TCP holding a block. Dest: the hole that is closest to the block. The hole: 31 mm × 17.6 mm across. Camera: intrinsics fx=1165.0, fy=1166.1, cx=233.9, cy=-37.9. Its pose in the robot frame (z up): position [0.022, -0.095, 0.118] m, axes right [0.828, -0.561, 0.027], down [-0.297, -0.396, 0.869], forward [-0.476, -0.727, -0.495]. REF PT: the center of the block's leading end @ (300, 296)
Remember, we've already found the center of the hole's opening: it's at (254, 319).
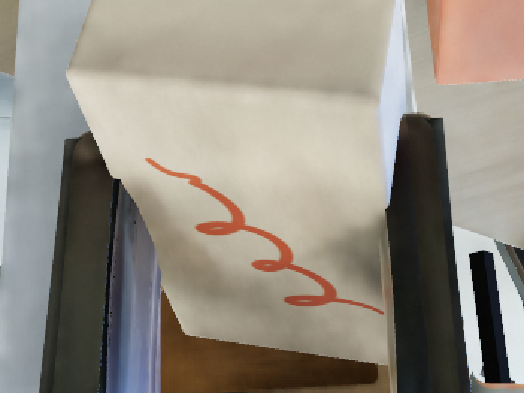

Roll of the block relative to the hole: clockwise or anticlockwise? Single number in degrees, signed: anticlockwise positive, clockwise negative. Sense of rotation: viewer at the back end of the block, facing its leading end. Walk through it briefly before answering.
Across its leading end, its midline runs from (195, 281) to (410, 311)
Matched to the hole, that would run from (192, 303) to (410, 288)
So it's rolled about 12° clockwise
So: -12
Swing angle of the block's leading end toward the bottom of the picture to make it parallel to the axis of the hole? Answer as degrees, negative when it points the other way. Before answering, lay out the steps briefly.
Leading end at (300, 296)
50 mm back along its center line: (247, 82)
If it were straight, that would be at (256, 166)
The difference has a component of 87.6 px toward the top of the picture
At about 9.87 px/mm, that's 87.6 / 9.87 = 8.9 mm
Its back end leans asin(8.9 / 50) = 10° that way, so its leading end points toward the bottom of the picture
So: -10
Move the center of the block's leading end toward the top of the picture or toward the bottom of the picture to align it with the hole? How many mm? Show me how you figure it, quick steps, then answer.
Leading end at (300, 296), hole at (254, 319)
Gap along the axis ≈ 2.9 mm
Pushed straight in, it lands at (302, 301)
Its miss has a component of 17.1 px toward the top of the picture
Scale that way ≈ 7.72 px/mm
Offset = 17.1 / 7.72 = 2.2 mm
So: down, 2.2 mm
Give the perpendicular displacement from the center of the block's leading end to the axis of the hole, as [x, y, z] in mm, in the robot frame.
[-5.7, 2.9, 2.0]
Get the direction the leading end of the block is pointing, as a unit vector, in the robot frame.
[-0.43, -0.89, 0.18]
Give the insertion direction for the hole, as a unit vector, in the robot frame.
[-0.45, -0.89, 0.00]
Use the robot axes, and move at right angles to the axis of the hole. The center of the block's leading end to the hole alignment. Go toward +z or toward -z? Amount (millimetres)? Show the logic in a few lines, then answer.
Move to the right ≈ -6.3 mm, along [0.89, -0.45, 0.03]
Move toward the bottom of the picture ≈ 2.2 mm, along [-0.02, 0.01, 1.00]
z: -6.3 × 0.03 + 2.2 × 1.0 = 2.0 mm
So: +z, 2.0 mm
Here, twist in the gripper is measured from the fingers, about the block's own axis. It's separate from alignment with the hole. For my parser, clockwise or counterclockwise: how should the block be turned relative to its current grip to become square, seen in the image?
counterclockwise
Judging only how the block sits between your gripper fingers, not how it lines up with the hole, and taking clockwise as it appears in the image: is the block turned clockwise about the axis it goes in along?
Yes
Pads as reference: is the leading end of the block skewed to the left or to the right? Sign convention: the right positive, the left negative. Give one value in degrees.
0
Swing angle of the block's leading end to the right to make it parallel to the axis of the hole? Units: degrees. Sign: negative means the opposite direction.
-1
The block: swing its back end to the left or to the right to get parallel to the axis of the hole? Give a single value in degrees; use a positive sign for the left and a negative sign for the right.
-1
